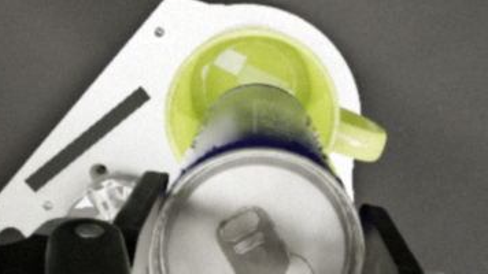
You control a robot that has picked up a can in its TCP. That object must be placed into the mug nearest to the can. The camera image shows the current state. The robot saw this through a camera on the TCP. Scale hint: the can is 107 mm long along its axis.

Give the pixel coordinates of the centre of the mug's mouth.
(253, 116)
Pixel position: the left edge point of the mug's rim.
(170, 117)
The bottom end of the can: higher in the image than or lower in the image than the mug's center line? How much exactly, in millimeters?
Lower, 4 mm
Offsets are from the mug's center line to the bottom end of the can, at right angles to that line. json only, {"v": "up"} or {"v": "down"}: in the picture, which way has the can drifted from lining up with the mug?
{"v": "down"}
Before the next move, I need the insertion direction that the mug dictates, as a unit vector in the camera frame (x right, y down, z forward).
[-0.09, -0.05, 1.00]
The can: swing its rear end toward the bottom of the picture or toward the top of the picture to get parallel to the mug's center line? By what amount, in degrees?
0 degrees
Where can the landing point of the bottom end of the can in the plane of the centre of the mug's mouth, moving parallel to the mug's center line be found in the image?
(254, 124)
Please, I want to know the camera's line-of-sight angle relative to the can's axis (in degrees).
14 degrees
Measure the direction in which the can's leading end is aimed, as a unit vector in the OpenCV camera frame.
[-0.06, -0.04, 1.00]
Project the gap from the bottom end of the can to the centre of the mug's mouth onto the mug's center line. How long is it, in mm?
Can't tell exactly from nearly end-on: roughly 23 to 51 mm. A side view would help.
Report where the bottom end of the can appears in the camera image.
(256, 141)
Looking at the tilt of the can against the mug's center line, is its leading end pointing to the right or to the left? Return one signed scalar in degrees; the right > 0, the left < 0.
1
